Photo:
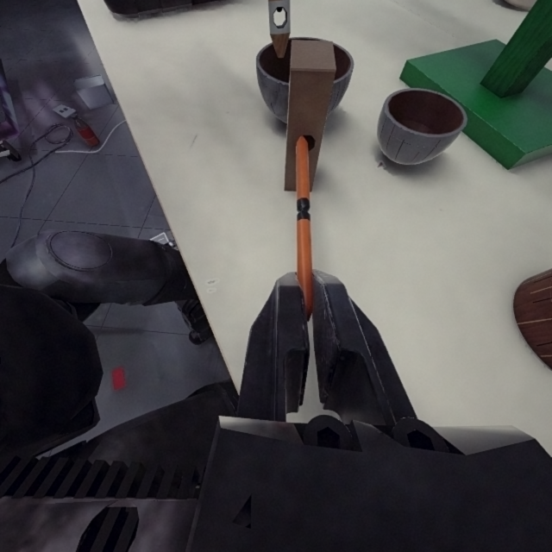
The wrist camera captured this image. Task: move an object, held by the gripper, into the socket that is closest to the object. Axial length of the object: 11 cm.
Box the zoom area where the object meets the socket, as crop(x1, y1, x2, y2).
crop(250, 80, 350, 180)
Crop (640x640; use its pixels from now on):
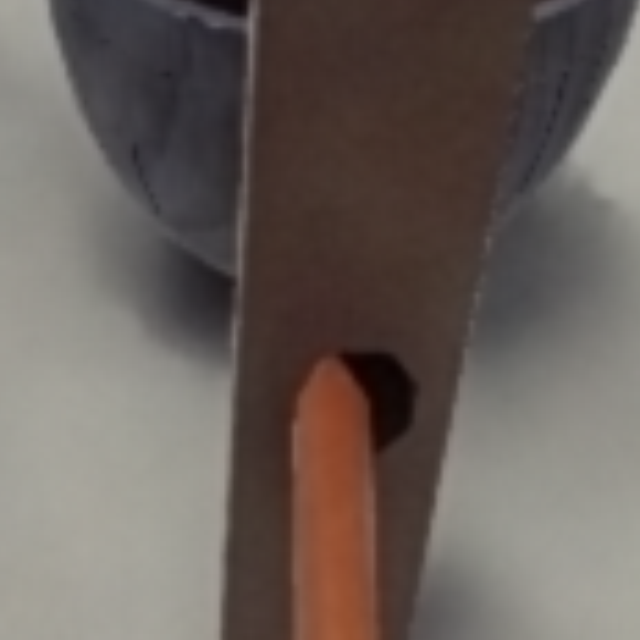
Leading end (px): (330, 369)
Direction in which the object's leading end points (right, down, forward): [0.03, -0.92, 0.40]
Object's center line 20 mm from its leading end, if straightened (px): (331, 519)
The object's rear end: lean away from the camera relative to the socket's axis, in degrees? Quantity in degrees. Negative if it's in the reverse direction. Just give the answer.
+1
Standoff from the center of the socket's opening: 2.6 mm
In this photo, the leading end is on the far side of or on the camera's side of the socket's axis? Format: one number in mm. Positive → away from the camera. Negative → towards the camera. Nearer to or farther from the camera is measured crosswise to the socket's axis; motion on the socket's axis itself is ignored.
-5.6
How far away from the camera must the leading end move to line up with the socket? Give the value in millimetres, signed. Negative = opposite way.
+5.6
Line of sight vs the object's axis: 36°
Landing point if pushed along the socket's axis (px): (330, 351)
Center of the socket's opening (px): (359, 405)
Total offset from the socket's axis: 6.2 mm
